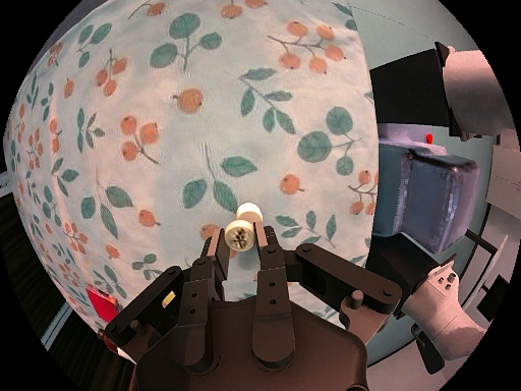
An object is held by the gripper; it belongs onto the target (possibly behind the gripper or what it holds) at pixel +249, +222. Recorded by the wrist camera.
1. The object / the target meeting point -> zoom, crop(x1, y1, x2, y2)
crop(180, 160, 290, 270)
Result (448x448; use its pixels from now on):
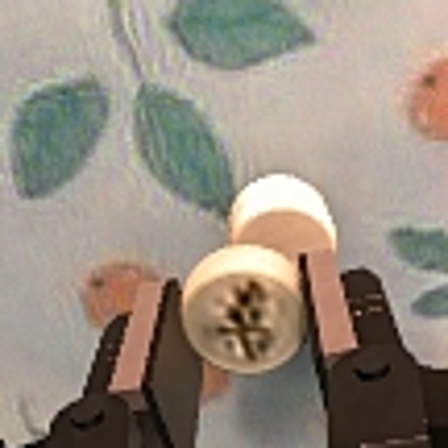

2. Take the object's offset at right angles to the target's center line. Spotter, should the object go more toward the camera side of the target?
No
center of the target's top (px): (283, 253)
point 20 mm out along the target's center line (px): (286, 299)
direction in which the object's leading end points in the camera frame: [-0.08, -0.29, 0.95]
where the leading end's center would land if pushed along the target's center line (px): (248, 245)
